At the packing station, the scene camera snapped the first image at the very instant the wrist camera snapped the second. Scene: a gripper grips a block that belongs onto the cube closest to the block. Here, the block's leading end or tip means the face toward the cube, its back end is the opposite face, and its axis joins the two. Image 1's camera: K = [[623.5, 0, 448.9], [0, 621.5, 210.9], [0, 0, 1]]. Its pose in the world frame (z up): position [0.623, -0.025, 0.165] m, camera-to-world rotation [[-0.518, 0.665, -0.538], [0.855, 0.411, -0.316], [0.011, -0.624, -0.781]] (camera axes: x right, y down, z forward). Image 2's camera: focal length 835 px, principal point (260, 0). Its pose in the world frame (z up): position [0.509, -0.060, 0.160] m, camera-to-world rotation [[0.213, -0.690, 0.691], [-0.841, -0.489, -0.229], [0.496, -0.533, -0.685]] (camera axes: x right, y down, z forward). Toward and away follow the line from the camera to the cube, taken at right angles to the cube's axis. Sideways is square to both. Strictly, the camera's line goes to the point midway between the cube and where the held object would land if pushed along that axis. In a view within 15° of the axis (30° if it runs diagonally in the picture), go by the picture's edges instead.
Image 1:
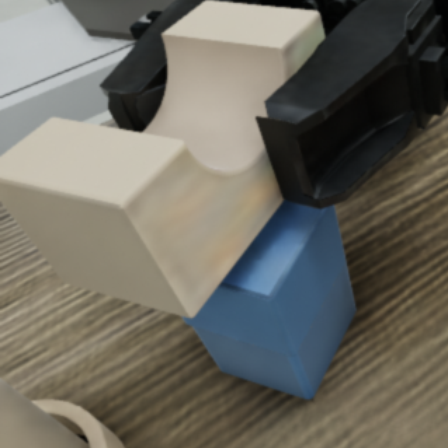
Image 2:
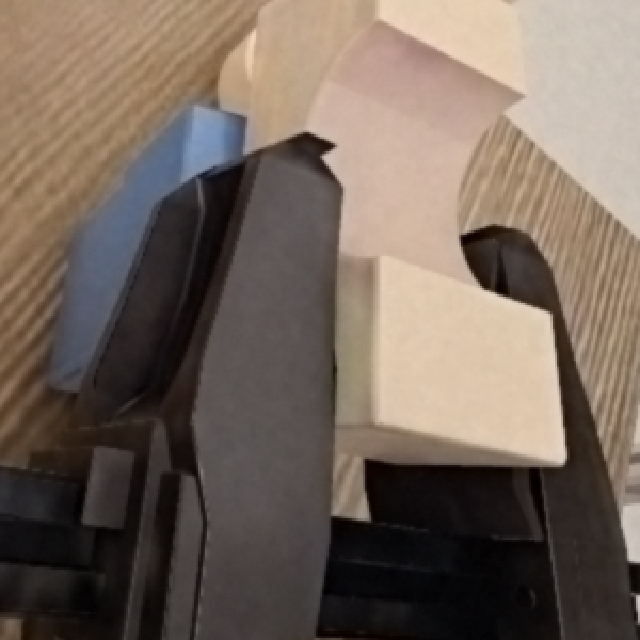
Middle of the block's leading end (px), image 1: (221, 194)
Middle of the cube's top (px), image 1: (243, 227)
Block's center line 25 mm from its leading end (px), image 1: (177, 96)
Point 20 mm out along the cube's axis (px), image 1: (217, 164)
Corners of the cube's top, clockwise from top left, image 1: (219, 163), (335, 194), (272, 302), (142, 263)
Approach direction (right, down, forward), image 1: [-0.01, 0.62, 0.78]
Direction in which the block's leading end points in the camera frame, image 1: [0.08, 0.72, 0.69]
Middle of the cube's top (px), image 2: (268, 206)
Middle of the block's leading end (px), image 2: (318, 217)
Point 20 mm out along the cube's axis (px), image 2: (342, 153)
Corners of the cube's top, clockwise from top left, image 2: (186, 95), (345, 143), (355, 324), (170, 286)
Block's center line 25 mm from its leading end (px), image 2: (445, 171)
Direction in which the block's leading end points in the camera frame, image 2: [-0.60, 0.41, 0.69]
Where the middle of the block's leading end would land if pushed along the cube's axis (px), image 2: (297, 231)
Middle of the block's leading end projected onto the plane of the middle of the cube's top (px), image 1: (229, 211)
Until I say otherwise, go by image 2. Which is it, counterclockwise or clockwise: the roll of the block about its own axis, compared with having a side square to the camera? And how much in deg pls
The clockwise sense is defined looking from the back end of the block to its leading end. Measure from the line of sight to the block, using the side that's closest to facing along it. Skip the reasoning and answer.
Clockwise, 30°
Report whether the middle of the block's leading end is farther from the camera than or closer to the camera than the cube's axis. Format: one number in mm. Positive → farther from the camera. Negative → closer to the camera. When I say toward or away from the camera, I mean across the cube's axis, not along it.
2.1
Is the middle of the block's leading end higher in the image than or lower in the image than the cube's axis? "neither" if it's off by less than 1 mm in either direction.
Lower
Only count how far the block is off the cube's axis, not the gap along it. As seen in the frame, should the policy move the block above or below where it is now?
Above
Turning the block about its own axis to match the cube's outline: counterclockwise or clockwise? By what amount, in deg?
Counterclockwise, 1°
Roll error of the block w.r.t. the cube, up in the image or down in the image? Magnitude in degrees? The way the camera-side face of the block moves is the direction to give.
Up, 1°
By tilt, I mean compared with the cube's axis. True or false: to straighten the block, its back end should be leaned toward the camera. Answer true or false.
true
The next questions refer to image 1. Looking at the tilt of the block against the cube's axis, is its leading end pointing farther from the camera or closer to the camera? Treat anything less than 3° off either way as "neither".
Closer
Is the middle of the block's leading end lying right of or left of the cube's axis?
Left
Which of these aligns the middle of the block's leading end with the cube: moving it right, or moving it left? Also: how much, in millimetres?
Right, 1.5 mm
